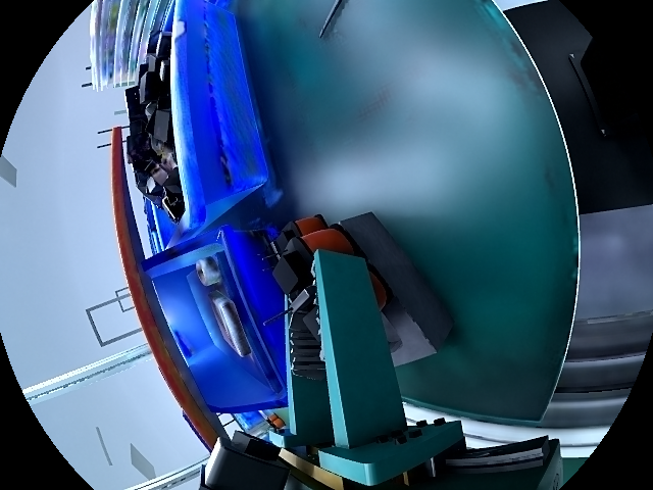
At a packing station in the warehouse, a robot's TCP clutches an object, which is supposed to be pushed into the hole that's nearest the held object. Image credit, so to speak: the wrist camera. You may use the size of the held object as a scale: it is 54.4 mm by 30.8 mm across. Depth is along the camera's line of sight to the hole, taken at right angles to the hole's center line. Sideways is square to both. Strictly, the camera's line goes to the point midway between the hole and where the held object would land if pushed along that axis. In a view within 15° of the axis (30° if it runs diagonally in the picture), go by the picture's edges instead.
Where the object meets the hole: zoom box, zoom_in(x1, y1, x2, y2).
zoom_in(160, 130, 460, 430)
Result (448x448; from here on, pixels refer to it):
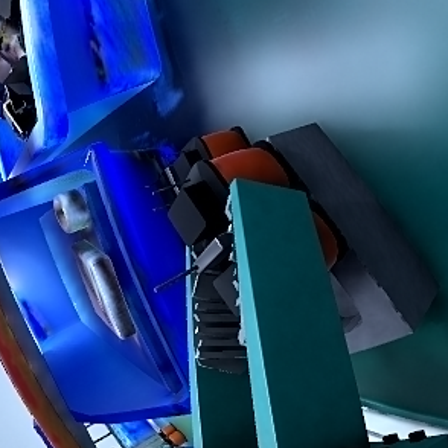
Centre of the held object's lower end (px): [285, 211]
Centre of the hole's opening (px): [306, 283]
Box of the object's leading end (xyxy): [230, 134, 353, 281]
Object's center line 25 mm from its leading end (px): [239, 238]
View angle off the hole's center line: 49.4°
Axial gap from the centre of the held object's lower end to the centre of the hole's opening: 4.9 mm
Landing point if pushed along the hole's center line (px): [293, 206]
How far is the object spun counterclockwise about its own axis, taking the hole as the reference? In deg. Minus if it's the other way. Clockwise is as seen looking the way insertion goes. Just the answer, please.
+0.4
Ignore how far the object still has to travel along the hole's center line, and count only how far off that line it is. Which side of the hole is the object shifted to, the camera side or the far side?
The camera side, 20.1 mm.
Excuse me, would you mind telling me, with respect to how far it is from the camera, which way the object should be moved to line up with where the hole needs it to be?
Farther from the camera
